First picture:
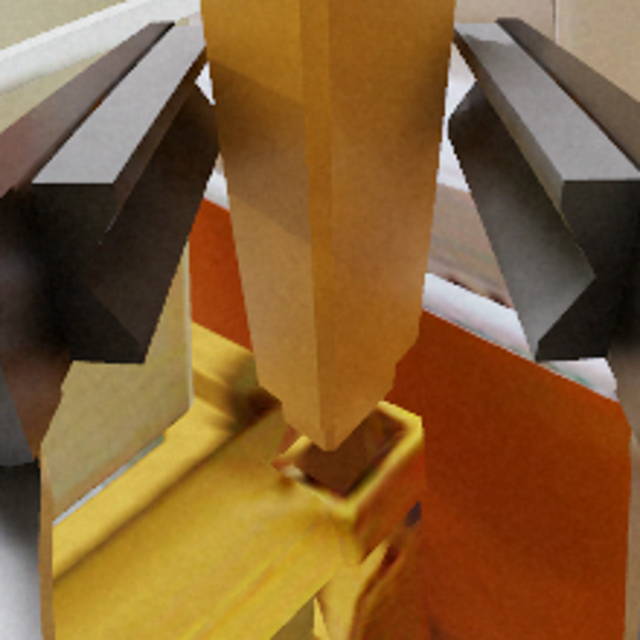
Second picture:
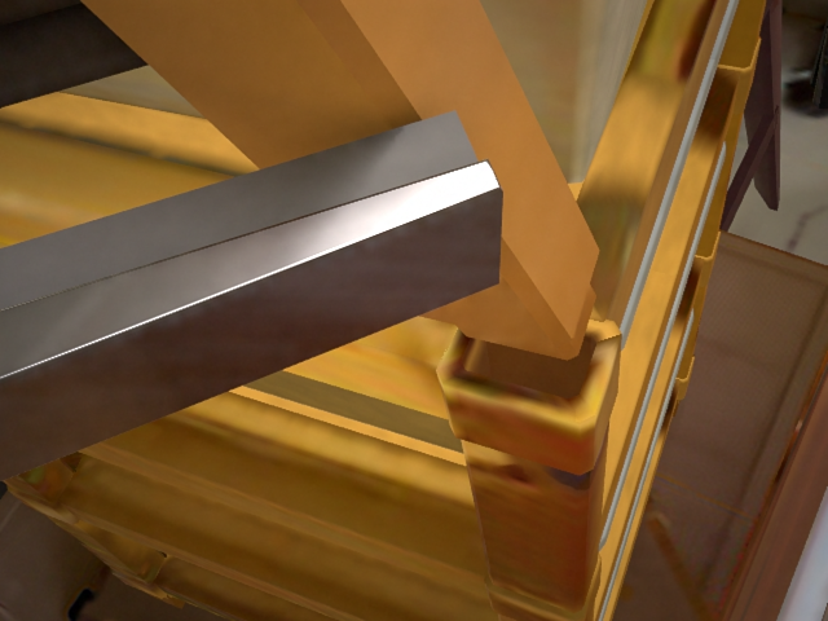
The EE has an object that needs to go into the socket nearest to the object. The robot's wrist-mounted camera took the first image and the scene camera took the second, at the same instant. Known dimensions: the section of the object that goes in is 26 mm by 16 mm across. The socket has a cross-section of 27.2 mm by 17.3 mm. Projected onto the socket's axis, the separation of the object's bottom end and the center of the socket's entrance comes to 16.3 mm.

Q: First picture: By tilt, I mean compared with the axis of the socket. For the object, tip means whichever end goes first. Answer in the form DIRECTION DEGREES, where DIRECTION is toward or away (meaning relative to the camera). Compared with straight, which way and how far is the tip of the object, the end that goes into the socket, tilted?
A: away 17
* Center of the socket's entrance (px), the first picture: [346, 444]
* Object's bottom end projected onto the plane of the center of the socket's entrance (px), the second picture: [530, 351]
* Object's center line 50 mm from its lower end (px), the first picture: [338, 270]

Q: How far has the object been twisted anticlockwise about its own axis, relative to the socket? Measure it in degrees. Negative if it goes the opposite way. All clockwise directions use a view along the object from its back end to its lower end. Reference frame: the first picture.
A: -1
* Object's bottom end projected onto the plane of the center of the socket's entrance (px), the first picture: [347, 443]
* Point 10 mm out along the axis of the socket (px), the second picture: [526, 328]
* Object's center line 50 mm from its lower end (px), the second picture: [449, 208]
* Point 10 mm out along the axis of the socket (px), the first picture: [342, 418]
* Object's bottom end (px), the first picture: [339, 399]
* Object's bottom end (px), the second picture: [527, 312]
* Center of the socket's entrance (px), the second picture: [528, 352]
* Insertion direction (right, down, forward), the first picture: [0.14, 0.89, 0.44]
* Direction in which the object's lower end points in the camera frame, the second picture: [0.35, 0.34, 0.87]

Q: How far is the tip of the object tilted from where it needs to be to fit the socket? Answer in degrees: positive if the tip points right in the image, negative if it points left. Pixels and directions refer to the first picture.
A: -5°
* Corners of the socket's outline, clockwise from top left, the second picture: [483, 305], [600, 335], [577, 402], [457, 368]
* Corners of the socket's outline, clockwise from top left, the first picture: [287, 463], [353, 401], [404, 424], [339, 492]

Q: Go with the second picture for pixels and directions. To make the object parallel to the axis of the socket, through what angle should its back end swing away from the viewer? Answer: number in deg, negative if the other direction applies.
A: 11
